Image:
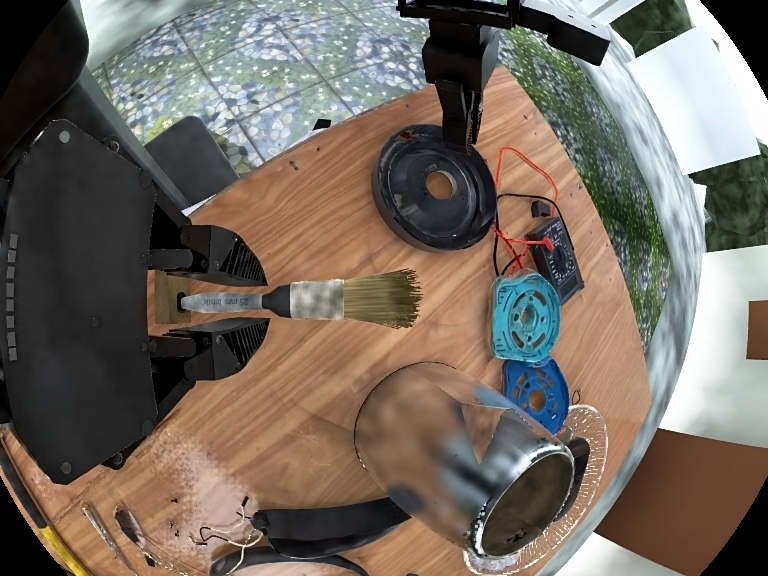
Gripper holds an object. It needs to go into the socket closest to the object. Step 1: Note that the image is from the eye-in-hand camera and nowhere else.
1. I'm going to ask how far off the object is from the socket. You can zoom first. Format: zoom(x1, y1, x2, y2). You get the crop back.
zoom(140, 240, 240, 340)
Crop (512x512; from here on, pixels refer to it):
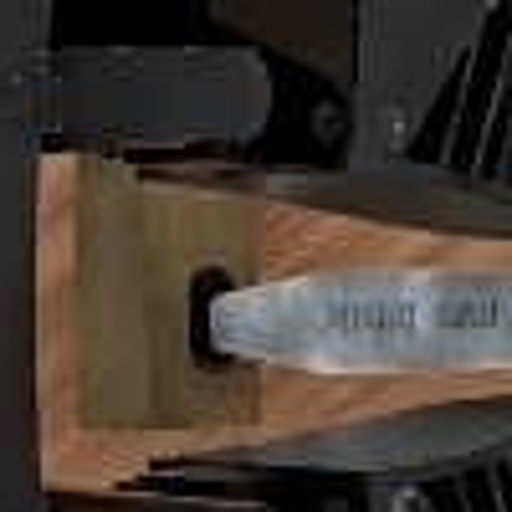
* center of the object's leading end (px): [225, 323]
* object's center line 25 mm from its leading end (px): [310, 322]
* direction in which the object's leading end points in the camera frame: [-0.95, 0.04, 0.31]
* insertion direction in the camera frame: [-0.98, 0.05, 0.20]
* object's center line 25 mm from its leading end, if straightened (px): [324, 320]
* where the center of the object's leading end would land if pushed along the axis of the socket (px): [213, 323]
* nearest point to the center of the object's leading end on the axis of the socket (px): [224, 319]
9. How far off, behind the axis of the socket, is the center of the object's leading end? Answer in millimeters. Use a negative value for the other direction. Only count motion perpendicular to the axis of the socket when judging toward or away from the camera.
+0.1
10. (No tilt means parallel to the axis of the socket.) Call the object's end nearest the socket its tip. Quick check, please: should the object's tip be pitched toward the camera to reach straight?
Yes
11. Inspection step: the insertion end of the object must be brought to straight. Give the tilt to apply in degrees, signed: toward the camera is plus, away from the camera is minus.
6°
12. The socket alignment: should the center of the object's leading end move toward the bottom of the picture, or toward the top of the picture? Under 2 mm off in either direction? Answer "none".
none
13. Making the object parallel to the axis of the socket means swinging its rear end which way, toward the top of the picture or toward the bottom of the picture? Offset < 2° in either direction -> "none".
none
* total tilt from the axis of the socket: 6°
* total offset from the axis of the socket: 0.6 mm
